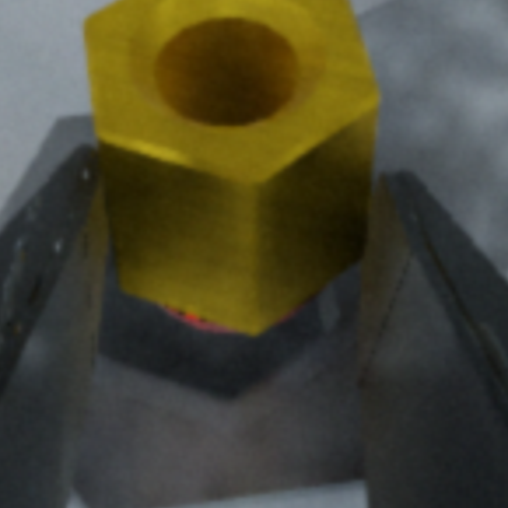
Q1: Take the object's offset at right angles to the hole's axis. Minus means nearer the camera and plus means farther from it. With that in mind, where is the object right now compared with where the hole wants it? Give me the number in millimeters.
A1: -2 mm
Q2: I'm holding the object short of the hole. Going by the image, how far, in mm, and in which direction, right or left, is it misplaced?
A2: 2 mm, right
